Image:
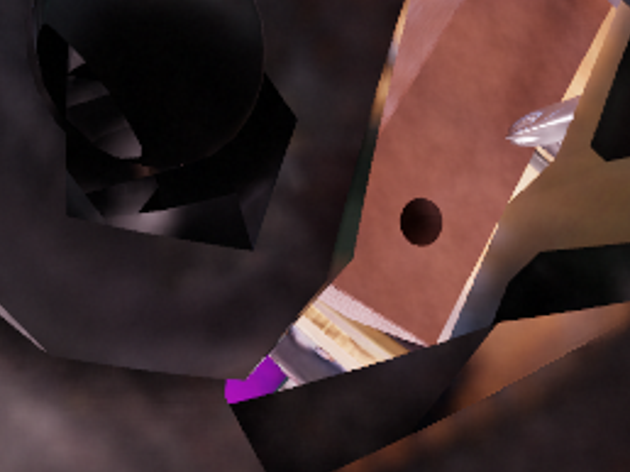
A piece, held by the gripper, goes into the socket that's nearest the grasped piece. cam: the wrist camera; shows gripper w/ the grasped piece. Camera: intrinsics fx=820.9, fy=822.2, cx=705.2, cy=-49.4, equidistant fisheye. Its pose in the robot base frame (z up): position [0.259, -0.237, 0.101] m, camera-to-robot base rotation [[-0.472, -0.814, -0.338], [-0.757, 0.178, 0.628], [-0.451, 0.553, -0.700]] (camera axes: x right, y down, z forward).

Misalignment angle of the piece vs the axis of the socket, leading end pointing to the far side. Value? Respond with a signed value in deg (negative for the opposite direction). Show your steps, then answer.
Leading end at [511, 136]
10 mm back along its center line: [553, 123]
If it were straight, that would be at [545, 133]
The difference has a component of 10.5 px to the far side
At about 4.93 px/mm, that's 10.5 / 4.93 = 2.1 mm
Its back end leans asin(2.1 / 10) = 12° that way, so its leading end points to the near side
Final answer: -12
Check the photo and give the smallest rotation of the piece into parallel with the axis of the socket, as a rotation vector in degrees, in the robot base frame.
[-16, -1, 1]
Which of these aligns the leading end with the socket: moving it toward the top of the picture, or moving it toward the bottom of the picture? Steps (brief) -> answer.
Leading end at [511, 136], socket at [421, 222]
Gap along the axis ≈ 2.7 mm
Pushed straight in, it lands at [502, 137]
Its miss has a component of 84.7 px toward the top of the picture
Scale that way ≈ 5.95 px/mm
Offset = 84.7 / 5.95 = 14.2 mm
Final answer: down
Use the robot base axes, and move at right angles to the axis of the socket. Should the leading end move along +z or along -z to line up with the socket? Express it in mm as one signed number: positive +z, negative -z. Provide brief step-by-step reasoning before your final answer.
Move toward the bottom of the picture ≈ 14.2 mm, along [-0.72, -0.04, 0.69]
Move to the far side ≈ -16.3 mm, along [-0.69, -0.04, -0.72]
z: 14.2 × 0.69 + -16.3 × -0.72 = 21.5 mm
Final answer: +21.5
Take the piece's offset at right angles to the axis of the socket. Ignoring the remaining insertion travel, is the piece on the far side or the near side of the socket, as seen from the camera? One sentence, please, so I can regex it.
It is on the far side.
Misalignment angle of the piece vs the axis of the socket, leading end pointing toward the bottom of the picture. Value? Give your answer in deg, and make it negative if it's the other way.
+10
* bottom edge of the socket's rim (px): [422, 246]
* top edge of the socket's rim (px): [420, 197]
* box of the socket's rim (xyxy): [399, 197, 442, 246]
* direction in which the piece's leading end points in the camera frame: [-0.84, 0.35, 0.42]
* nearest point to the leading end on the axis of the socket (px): [429, 222]
